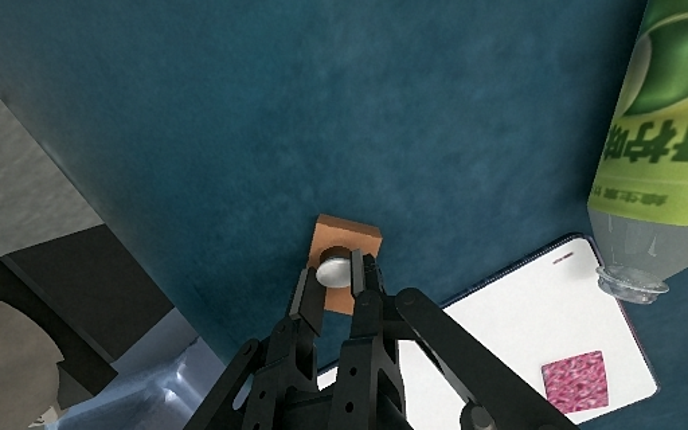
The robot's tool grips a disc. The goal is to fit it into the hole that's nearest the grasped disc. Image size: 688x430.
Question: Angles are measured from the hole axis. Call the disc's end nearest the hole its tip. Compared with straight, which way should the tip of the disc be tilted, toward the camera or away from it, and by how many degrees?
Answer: Away from the camera, 22.2°

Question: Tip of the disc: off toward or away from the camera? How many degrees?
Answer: Toward, 22.2°

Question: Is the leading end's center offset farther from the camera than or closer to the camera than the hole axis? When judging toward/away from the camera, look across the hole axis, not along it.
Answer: Closer

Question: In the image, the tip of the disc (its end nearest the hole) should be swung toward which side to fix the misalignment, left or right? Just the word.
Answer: right

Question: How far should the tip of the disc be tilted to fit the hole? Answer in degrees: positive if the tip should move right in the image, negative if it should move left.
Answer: +7.2°

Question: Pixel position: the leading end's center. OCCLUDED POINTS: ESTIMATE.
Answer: x=337, y=264

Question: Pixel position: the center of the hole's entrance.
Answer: x=337, y=264

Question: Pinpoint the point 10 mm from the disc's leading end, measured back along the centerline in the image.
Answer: x=338, y=277

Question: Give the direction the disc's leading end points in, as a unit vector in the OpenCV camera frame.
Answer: [-0.08, -0.64, 0.76]

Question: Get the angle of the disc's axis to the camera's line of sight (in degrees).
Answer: 52.8

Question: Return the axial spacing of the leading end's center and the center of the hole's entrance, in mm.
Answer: 15.0

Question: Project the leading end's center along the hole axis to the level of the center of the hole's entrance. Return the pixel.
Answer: x=338, y=254

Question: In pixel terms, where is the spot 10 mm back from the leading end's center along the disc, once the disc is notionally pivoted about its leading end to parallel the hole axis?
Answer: x=336, y=272

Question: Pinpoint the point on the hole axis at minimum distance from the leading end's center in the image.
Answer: x=336, y=275
